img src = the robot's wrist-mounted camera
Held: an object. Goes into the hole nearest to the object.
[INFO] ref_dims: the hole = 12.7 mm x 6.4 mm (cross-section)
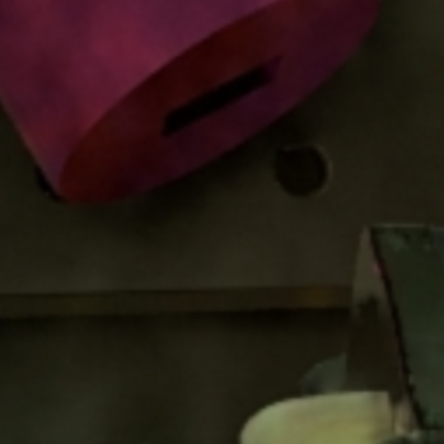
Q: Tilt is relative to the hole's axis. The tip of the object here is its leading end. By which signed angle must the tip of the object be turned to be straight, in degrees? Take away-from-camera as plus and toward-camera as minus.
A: -14.2°
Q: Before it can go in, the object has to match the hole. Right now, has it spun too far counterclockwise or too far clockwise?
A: clockwise
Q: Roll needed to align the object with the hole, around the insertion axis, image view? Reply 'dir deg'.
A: ccw 8.4
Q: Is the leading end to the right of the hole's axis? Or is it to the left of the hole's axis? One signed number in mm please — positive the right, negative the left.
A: -4.7
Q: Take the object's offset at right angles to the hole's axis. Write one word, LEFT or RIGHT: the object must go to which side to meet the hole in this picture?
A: RIGHT
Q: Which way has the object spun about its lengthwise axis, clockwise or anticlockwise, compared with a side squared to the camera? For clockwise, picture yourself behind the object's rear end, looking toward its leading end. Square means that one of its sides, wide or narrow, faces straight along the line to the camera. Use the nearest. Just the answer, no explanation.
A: clockwise
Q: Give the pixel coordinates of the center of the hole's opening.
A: (221, 96)
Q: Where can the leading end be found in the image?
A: (333, 369)
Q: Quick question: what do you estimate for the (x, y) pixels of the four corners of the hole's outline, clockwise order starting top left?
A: (166, 113), (283, 52), (273, 81), (159, 140)
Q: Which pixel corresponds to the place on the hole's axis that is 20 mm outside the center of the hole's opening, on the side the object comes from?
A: (337, 276)
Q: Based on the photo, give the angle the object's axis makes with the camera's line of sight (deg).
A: 67.2 degrees
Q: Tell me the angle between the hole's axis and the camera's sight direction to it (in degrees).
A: 73.4 degrees
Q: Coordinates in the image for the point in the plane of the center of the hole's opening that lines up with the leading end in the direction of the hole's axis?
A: (174, 118)
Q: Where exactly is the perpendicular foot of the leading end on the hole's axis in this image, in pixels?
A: (381, 344)
